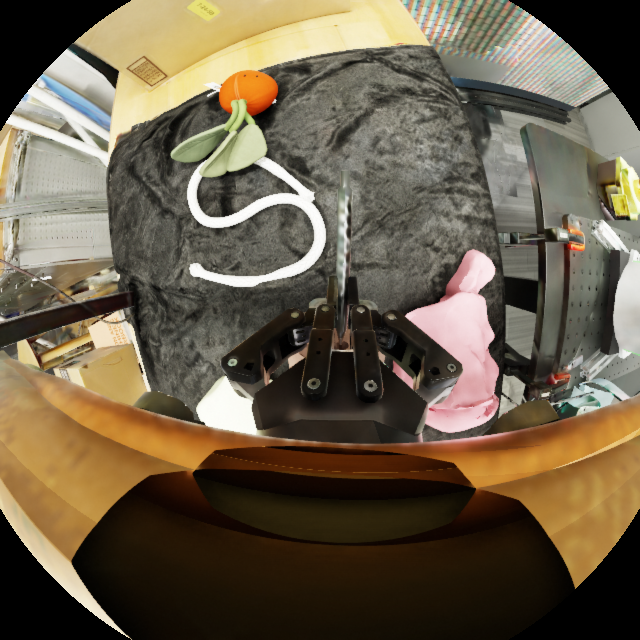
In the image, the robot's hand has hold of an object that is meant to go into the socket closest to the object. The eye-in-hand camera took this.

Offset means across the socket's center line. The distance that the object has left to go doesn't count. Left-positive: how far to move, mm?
-1.7 mm
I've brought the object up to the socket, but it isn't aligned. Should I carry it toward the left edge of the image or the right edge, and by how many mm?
The right edge, 1.7 mm
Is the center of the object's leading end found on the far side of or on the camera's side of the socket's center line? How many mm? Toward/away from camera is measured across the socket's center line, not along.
1.9 mm to the camera's side
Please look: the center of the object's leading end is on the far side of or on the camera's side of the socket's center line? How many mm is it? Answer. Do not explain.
1.9 mm to the camera's side
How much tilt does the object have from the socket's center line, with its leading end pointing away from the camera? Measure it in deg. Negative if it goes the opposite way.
0
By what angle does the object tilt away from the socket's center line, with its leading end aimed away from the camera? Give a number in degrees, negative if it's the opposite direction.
0
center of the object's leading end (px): (340, 344)
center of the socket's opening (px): (342, 345)
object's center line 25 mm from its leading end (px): (341, 321)
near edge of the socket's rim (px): (342, 349)
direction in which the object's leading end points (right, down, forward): [0.01, 0.81, 0.59]
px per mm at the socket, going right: 1.1
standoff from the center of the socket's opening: 2.8 mm
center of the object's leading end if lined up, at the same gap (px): (342, 342)
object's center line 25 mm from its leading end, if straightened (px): (340, 321)
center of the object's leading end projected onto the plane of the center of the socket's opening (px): (340, 346)
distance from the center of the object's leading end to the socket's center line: 2.5 mm
